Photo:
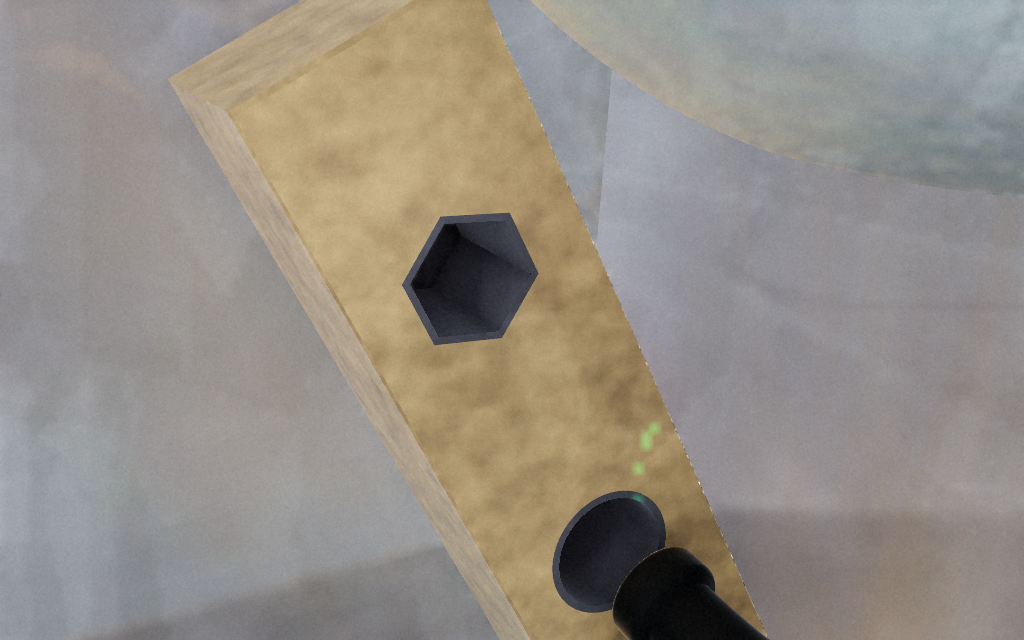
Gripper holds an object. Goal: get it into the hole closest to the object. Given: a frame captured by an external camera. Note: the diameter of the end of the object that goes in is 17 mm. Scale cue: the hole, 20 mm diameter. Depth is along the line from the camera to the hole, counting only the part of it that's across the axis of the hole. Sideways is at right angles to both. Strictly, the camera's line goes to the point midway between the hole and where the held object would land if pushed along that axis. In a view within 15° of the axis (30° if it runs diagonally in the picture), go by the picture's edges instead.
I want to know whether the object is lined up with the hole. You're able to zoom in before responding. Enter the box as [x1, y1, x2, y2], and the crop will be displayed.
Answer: [500, 380, 760, 640]
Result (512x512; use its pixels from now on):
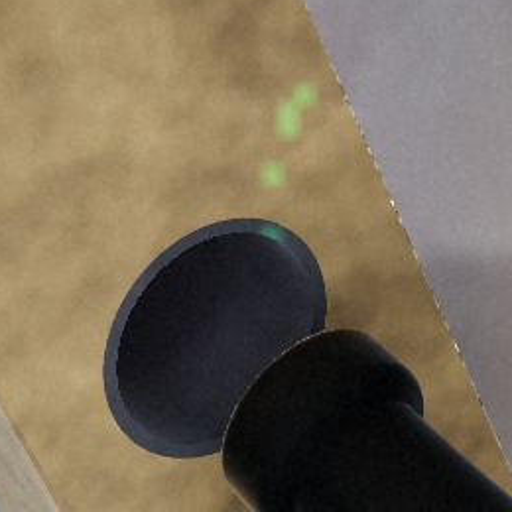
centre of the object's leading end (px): (296, 406)
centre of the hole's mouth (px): (217, 339)
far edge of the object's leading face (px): (338, 439)
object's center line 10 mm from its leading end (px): (375, 483)
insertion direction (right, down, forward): [-0.47, -0.29, 0.83]
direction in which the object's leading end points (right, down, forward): [-0.56, -0.47, 0.68]
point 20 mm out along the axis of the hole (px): (349, 449)

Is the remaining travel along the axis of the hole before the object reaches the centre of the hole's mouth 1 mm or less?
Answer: no
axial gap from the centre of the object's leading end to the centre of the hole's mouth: 13.0 mm
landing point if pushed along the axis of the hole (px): (212, 337)
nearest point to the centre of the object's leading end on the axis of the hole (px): (300, 408)

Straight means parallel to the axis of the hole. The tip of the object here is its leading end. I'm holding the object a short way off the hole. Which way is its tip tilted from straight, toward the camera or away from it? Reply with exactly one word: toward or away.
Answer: toward

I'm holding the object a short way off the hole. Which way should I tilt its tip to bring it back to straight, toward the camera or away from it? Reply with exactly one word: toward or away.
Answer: away

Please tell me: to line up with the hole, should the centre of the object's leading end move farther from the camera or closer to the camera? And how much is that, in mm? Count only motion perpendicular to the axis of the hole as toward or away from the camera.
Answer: farther, 0.6 mm

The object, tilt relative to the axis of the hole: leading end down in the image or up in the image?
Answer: up

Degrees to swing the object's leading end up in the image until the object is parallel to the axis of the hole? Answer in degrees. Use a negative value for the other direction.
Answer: -4
